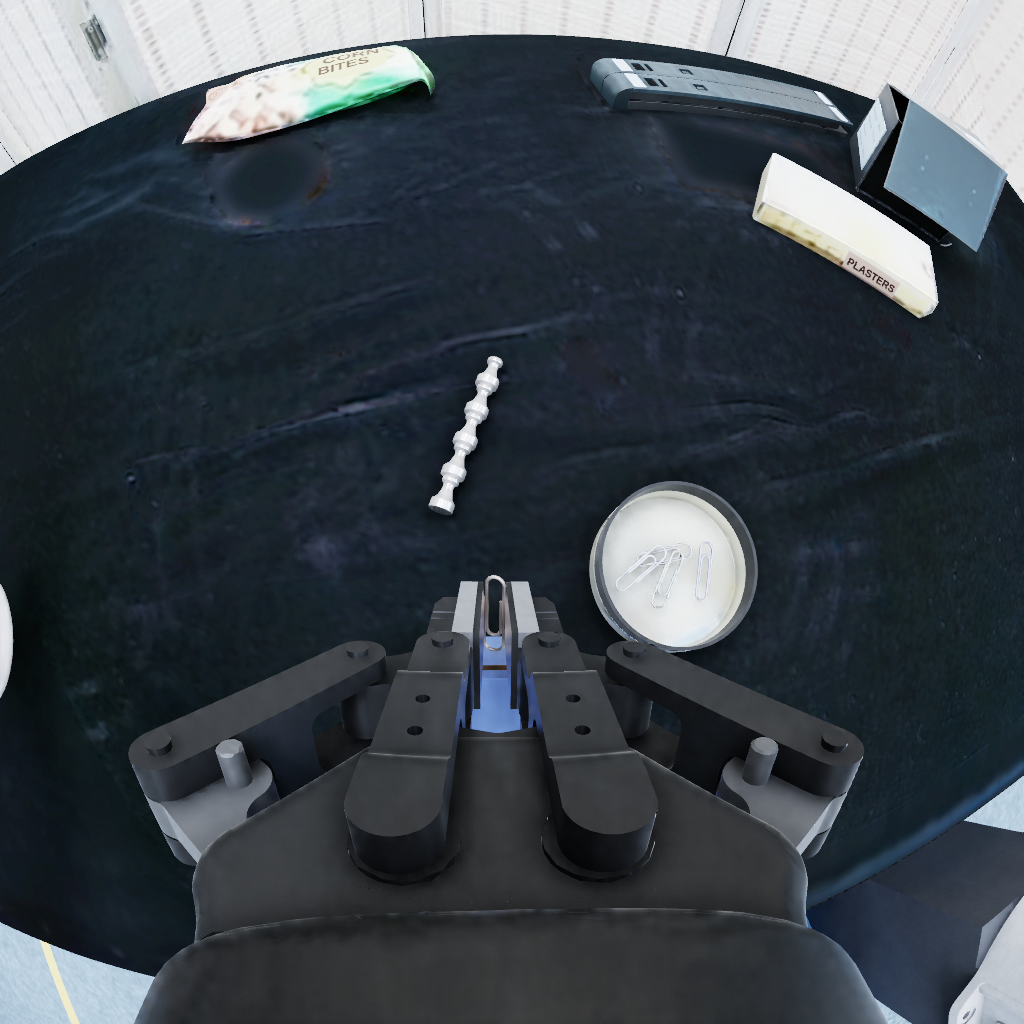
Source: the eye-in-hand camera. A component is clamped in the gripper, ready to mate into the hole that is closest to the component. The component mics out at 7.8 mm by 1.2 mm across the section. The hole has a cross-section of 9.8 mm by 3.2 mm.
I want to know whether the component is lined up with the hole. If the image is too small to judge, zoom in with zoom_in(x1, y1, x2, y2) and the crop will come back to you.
zoom_in(430, 530, 610, 710)
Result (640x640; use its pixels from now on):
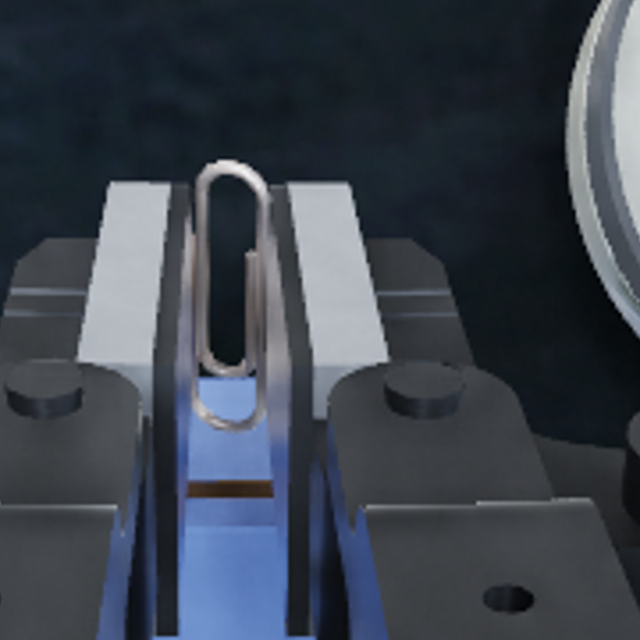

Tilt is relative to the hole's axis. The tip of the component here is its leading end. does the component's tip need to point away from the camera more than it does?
no

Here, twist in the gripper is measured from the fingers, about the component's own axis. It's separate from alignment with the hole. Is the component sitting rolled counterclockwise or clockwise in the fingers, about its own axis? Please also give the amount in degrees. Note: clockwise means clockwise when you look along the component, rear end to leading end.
Clockwise, 20°

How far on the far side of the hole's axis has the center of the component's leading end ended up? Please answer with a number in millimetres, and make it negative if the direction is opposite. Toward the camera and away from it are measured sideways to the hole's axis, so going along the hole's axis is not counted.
-3.3

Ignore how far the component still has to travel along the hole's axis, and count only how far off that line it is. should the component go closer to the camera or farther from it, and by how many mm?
farther from the camera, 3.3 mm

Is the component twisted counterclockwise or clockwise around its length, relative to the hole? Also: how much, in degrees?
Clockwise, 21°

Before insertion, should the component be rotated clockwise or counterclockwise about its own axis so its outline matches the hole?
Counterclockwise

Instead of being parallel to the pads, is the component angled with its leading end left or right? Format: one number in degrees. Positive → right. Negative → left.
0
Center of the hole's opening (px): (230, 489)
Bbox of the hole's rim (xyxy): [178, 480, 284, 498]
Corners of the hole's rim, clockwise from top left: (178, 481), (282, 480), (284, 497), (178, 498)
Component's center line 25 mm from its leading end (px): (227, 195)
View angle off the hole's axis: 60°
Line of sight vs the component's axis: 52°
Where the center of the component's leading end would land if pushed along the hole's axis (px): (226, 506)
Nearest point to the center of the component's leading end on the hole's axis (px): (231, 415)
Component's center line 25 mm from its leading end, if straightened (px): (227, 174)
